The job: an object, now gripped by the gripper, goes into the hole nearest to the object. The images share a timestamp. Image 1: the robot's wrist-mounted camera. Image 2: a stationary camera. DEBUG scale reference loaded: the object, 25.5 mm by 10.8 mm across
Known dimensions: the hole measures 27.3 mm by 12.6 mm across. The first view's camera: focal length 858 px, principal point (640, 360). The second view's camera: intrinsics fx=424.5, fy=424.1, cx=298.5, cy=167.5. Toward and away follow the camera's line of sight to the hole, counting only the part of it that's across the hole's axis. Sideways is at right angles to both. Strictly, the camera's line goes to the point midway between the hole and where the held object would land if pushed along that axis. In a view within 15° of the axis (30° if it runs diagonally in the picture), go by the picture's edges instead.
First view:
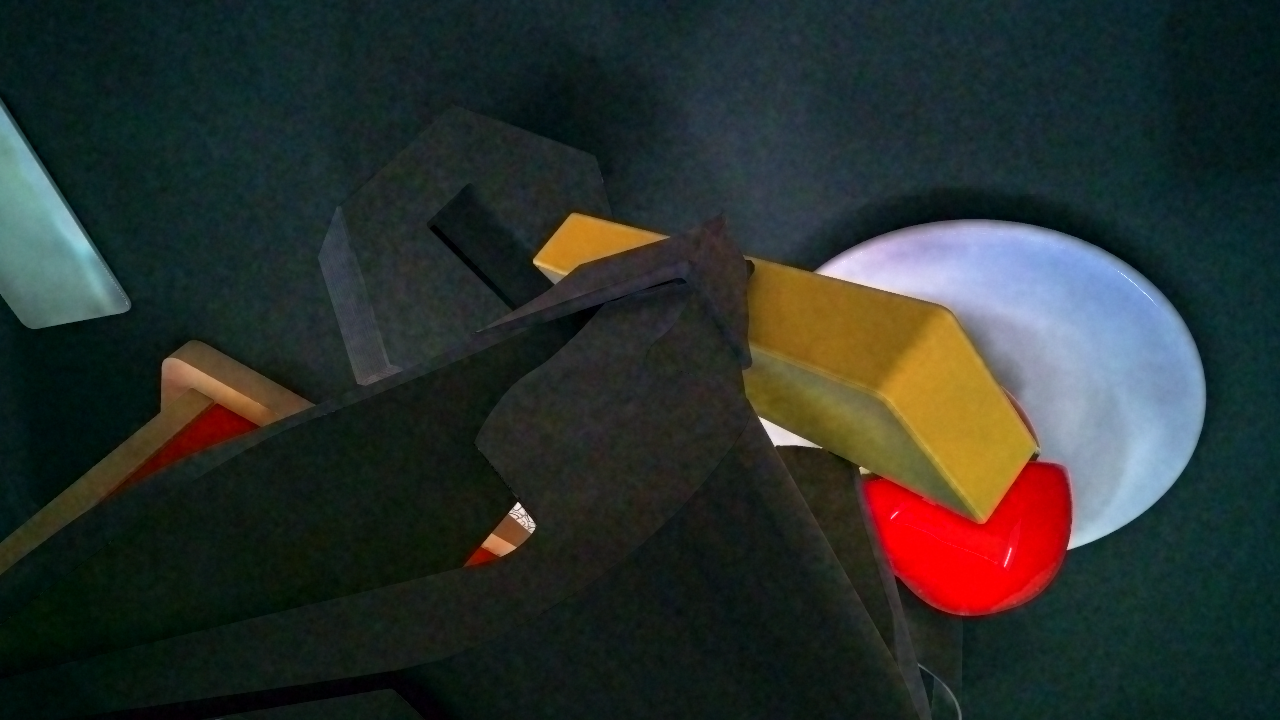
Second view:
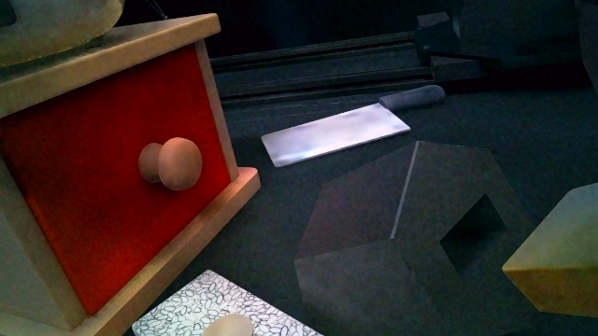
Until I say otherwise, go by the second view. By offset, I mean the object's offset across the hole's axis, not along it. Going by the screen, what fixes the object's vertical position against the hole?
Bring it higher
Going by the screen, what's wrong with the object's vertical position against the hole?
It's low
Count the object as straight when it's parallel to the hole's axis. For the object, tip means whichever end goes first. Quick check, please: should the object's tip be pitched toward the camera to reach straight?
Yes
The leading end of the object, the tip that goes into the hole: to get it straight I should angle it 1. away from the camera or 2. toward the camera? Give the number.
2
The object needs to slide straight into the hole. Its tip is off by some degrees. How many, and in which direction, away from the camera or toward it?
21 degrees, away from the camera.
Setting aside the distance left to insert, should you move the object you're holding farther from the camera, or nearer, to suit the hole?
Farther
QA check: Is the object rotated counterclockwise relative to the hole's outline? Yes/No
Yes
